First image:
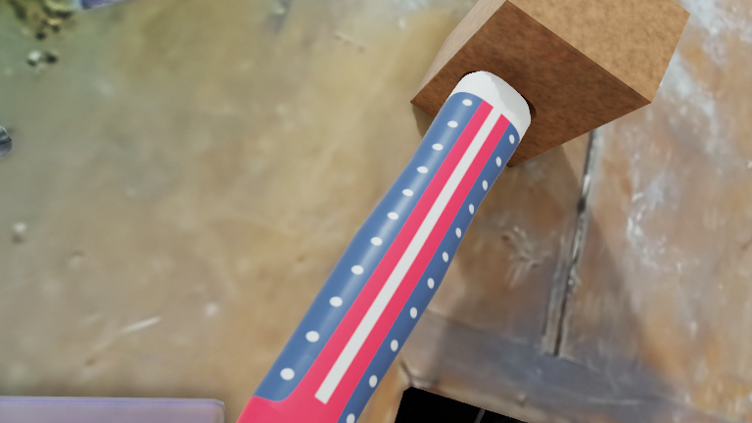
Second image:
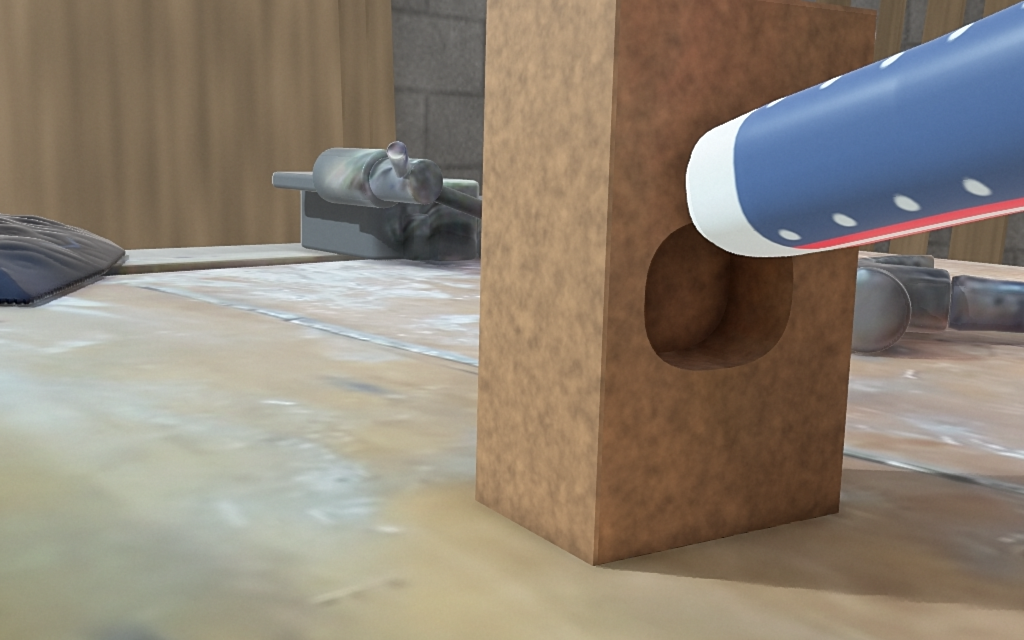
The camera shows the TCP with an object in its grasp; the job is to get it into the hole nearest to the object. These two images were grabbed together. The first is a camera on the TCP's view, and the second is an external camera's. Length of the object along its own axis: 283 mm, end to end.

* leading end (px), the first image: (498, 97)
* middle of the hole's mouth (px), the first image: (495, 99)
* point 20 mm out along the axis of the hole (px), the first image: (475, 137)
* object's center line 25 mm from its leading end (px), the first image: (470, 139)
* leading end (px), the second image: (749, 194)
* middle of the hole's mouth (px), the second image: (722, 294)
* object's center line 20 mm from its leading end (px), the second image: (830, 170)
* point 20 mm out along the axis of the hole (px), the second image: (806, 310)
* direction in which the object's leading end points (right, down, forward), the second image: [-0.41, 0.08, 0.91]
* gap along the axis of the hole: 10 mm
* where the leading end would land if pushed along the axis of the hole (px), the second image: (709, 191)
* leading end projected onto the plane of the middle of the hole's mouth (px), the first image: (508, 76)
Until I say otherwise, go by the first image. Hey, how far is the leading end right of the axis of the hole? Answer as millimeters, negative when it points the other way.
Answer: 0
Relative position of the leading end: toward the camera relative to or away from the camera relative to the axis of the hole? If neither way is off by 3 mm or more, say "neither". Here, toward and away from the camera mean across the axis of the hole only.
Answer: toward
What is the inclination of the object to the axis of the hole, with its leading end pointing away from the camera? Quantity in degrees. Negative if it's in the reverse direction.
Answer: 15
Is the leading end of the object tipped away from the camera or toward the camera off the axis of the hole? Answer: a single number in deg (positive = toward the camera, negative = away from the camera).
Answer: -15
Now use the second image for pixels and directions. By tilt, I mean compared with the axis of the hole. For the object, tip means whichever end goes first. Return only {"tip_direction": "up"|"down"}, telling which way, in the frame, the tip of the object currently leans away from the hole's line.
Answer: {"tip_direction": "down"}
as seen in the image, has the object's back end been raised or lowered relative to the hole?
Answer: it's been raised.
